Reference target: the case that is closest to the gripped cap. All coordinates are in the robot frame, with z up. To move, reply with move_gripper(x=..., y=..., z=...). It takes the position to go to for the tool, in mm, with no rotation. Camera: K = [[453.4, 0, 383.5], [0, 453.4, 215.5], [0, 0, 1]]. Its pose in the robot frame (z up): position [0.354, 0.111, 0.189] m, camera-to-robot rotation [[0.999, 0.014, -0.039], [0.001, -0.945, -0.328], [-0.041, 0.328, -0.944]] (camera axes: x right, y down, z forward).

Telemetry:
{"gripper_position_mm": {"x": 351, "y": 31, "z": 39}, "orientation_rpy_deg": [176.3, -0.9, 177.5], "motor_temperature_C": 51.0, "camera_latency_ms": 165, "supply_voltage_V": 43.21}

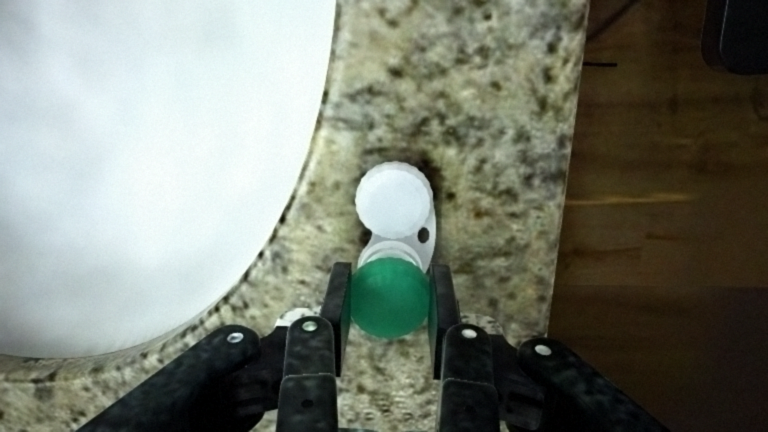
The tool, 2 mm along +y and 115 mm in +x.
move_gripper(x=466, y=33, z=39)
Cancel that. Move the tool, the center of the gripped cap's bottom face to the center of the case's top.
move_gripper(x=351, y=27, z=17)
